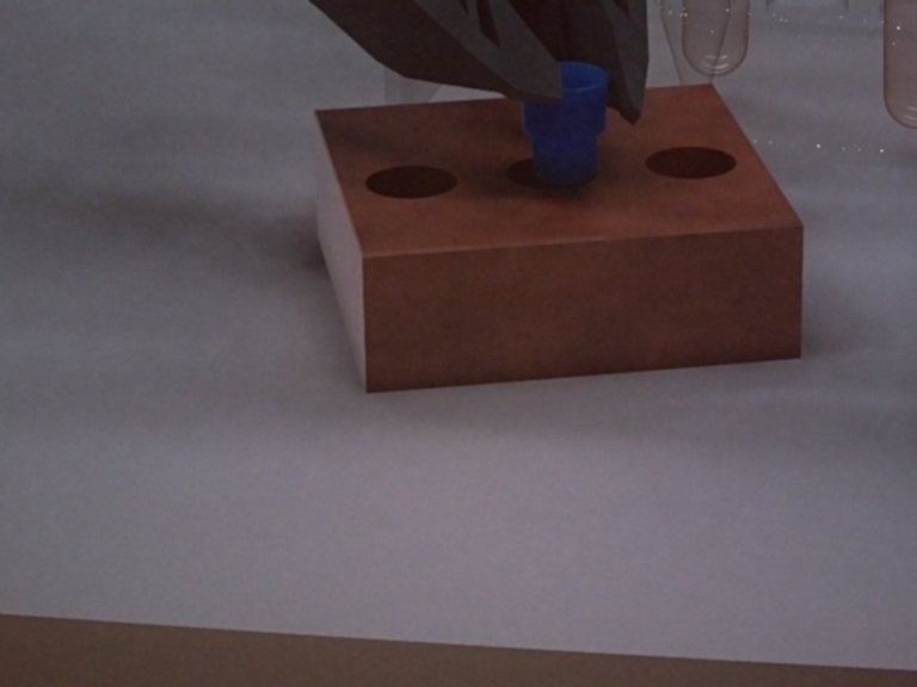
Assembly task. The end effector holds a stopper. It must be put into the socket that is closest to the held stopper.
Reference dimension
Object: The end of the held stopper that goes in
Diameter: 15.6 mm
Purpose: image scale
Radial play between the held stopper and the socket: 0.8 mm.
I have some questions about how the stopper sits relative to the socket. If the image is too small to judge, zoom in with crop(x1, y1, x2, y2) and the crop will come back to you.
crop(460, 10, 720, 270)
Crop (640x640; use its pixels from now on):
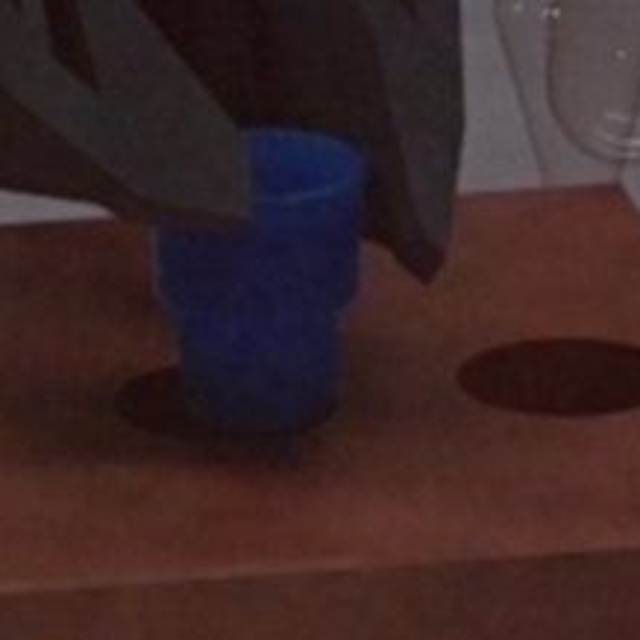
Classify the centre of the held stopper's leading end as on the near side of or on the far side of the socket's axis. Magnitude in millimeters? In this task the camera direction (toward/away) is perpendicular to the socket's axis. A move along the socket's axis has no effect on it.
Near side, 8.0 mm
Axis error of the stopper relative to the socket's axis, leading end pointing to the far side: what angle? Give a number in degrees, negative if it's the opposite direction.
1
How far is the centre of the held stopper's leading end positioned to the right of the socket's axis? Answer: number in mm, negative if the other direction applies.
2.5
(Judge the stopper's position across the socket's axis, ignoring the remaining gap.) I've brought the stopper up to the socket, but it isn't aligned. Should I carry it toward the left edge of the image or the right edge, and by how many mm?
The left edge, 2.5 mm
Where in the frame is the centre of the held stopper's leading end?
[258, 409]
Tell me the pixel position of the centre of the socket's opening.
[226, 400]
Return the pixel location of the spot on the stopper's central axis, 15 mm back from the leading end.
[257, 222]
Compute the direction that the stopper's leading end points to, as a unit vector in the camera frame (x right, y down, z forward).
[0.02, 0.91, 0.41]
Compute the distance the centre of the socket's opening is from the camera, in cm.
67.6 cm
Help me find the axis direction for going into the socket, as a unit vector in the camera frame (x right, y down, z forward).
[0.02, 0.92, 0.40]
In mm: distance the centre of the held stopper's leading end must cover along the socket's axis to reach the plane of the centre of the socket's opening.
2.3 mm
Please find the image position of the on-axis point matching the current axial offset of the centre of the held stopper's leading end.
[225, 372]
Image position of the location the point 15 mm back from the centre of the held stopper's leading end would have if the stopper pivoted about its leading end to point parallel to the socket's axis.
[257, 221]
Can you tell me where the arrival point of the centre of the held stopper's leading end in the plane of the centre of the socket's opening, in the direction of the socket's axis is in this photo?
[259, 437]
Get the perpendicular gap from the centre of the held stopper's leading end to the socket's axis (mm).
8.4 mm
